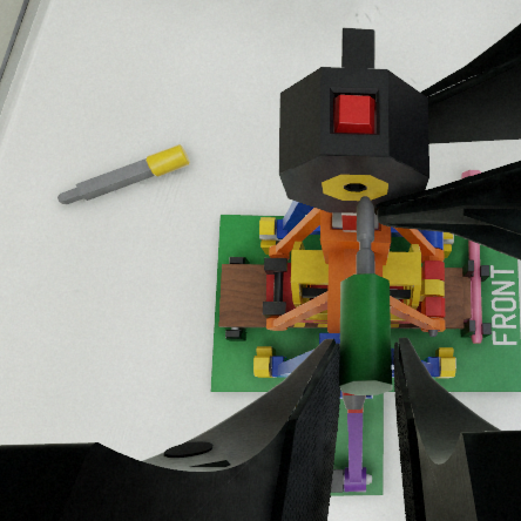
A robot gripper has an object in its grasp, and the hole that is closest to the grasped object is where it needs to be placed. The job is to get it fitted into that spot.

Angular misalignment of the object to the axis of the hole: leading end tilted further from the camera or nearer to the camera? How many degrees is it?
Further, 16°
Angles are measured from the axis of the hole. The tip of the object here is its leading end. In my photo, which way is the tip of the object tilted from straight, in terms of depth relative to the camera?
Away from the camera
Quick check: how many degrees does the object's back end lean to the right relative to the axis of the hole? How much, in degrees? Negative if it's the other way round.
-1
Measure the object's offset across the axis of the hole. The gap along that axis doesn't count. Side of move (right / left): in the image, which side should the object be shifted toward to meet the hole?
Left
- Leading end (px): (365, 198)
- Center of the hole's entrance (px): (355, 188)
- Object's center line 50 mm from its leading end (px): (365, 334)
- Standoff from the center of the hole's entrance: 2.9 mm
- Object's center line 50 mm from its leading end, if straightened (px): (367, 344)
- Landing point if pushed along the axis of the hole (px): (365, 190)
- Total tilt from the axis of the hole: 16°
